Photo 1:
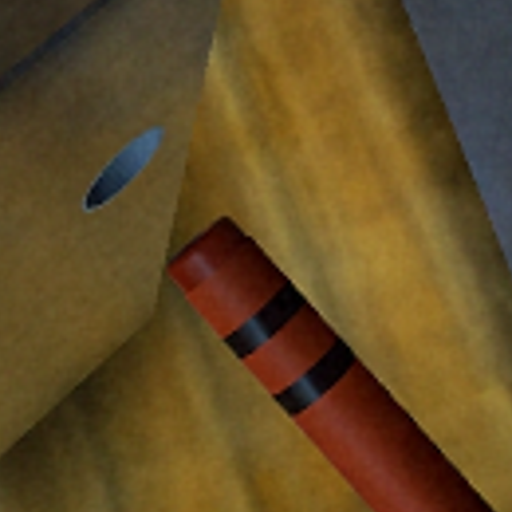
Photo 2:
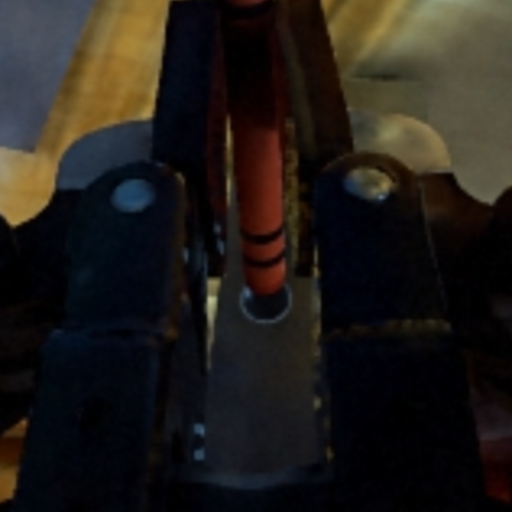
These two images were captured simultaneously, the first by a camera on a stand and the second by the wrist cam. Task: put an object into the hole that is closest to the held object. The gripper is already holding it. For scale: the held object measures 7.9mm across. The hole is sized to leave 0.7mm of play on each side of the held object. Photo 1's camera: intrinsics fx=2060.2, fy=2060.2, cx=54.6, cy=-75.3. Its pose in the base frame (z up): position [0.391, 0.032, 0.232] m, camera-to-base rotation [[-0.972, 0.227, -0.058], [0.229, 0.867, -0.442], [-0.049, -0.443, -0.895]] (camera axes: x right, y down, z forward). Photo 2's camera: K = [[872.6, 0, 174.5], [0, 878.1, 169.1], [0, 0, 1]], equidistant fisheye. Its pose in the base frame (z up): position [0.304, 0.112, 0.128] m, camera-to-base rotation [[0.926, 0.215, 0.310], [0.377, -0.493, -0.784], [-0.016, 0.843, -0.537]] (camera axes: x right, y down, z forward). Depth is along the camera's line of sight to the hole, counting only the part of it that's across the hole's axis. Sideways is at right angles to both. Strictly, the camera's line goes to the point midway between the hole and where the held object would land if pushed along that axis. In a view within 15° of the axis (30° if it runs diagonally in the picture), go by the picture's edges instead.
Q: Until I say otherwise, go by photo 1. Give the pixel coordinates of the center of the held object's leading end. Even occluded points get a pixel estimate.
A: (194, 239)
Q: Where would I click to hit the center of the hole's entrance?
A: (123, 169)
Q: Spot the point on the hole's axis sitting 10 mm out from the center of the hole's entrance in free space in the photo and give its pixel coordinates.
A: (202, 246)
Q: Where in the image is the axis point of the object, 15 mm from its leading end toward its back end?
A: (309, 370)
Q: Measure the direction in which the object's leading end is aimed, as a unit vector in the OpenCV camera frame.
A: [-0.66, -0.74, 0.11]
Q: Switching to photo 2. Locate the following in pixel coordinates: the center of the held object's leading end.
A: (264, 280)
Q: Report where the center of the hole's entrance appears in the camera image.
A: (266, 299)
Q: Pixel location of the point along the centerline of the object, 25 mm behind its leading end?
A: (258, 184)
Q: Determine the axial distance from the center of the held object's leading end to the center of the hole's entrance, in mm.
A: 9.1
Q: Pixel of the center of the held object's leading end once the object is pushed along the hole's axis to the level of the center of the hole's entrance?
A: (266, 300)
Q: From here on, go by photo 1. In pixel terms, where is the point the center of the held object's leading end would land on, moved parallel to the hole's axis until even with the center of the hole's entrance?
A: (121, 169)
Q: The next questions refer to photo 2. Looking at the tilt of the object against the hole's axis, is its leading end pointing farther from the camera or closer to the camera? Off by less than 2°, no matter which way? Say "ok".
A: Closer
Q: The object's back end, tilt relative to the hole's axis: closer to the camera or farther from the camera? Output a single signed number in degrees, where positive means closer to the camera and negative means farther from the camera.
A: -15
